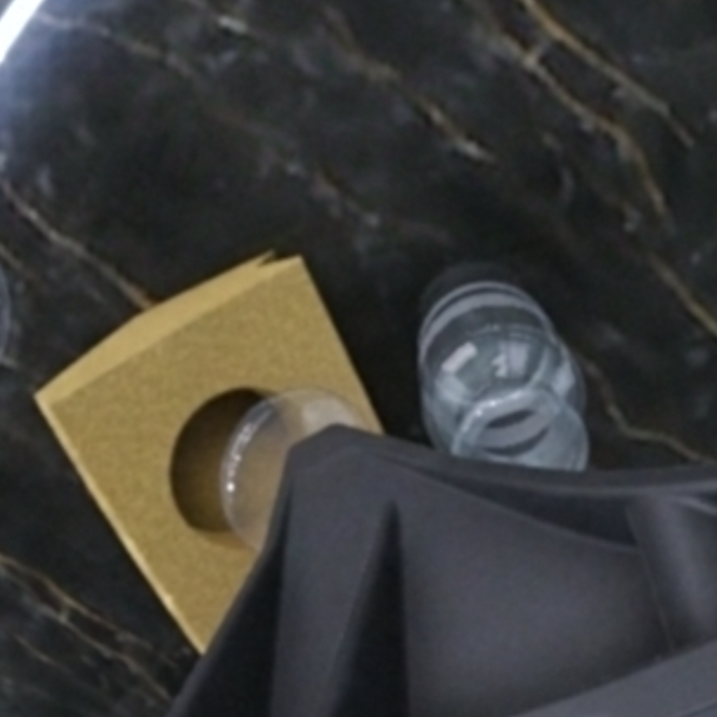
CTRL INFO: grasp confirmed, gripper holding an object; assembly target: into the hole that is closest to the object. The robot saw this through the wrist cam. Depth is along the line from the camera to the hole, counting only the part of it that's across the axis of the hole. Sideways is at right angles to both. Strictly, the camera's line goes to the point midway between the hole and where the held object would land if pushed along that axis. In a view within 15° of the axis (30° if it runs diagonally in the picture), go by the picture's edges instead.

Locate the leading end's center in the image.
(295, 474)
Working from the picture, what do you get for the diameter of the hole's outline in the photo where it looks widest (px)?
165 px
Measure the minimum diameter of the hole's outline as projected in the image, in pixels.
150 px
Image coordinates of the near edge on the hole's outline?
(174, 440)
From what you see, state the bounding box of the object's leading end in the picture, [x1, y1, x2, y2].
[217, 387, 364, 558]
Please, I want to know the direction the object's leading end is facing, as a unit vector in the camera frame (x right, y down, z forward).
[-0.59, -0.11, 0.80]
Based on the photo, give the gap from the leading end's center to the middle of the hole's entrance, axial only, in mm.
19.9 mm
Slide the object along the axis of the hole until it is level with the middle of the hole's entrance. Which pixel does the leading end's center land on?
(259, 460)
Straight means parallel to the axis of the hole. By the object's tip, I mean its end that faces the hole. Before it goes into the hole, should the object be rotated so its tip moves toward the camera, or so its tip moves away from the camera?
It should be rotated so its tip moves away from the camera.
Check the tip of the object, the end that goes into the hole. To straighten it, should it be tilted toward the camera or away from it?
Away from it
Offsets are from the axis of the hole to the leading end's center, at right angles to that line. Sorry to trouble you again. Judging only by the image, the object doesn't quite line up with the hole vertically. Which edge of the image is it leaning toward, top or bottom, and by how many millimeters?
Top, 2.9 mm
